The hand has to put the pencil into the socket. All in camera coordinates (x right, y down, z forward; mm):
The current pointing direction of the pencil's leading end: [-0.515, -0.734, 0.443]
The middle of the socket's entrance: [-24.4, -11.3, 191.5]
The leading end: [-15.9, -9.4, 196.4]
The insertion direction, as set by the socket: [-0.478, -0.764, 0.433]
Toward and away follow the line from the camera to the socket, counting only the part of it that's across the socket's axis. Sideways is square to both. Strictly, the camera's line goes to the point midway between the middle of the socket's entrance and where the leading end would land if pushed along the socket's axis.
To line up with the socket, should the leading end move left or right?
left
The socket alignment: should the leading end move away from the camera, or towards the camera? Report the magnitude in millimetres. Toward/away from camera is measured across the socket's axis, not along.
towards, 6.7 mm
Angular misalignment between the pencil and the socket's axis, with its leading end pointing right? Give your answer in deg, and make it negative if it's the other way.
-3
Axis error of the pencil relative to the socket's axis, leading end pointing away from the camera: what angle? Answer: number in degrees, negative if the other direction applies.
1
